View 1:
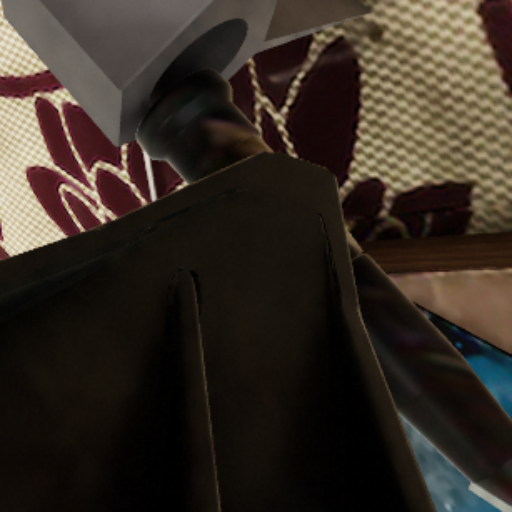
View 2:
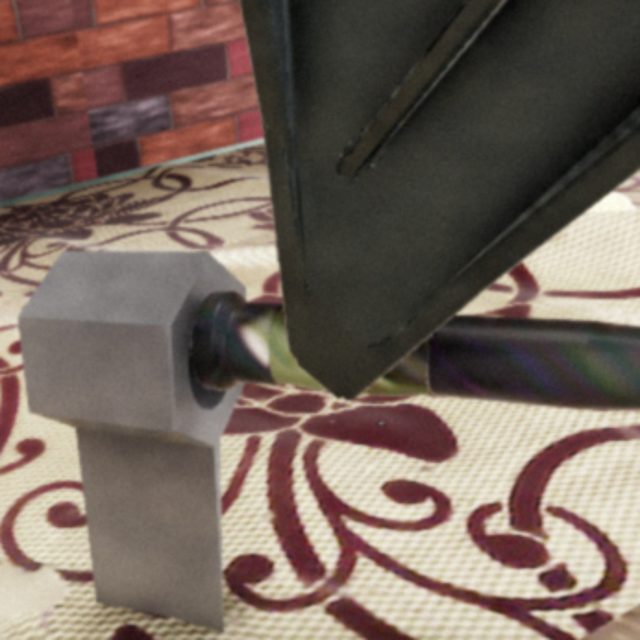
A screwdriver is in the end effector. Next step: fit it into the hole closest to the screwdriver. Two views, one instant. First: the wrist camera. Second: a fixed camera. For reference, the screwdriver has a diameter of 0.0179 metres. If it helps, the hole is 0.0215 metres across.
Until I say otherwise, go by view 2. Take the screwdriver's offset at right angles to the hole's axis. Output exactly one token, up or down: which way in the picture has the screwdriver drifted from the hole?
up
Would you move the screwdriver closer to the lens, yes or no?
No
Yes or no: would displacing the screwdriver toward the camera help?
No
